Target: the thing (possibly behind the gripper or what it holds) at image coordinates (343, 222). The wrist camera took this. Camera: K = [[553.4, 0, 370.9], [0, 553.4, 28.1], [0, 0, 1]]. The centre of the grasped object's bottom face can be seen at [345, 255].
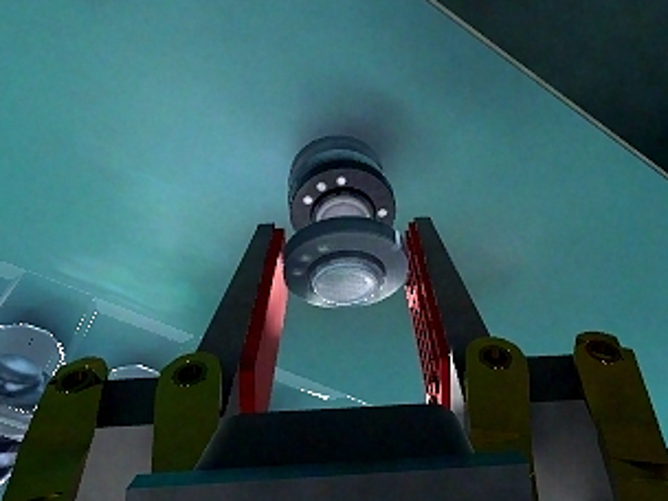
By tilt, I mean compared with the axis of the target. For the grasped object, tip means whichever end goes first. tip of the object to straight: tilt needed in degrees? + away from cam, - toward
+13.9°

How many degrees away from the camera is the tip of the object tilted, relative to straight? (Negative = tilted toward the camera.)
-13.9°

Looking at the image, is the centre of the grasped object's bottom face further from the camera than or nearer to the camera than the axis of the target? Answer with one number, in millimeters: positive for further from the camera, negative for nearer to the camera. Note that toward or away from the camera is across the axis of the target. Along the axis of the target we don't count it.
-6.8

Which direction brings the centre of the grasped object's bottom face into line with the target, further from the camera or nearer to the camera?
further

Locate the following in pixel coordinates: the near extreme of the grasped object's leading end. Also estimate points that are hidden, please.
[344, 214]

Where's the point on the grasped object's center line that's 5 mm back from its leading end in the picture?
[346, 271]

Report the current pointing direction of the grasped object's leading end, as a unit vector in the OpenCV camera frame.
[-0.07, -0.54, 0.84]

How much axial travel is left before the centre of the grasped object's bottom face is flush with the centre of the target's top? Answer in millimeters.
23.3 mm

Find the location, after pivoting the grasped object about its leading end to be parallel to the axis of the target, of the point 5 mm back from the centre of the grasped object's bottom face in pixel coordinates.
[345, 268]

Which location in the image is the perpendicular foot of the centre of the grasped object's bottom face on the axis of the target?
[345, 274]

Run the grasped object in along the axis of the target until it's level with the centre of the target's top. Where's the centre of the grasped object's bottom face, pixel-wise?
[343, 205]
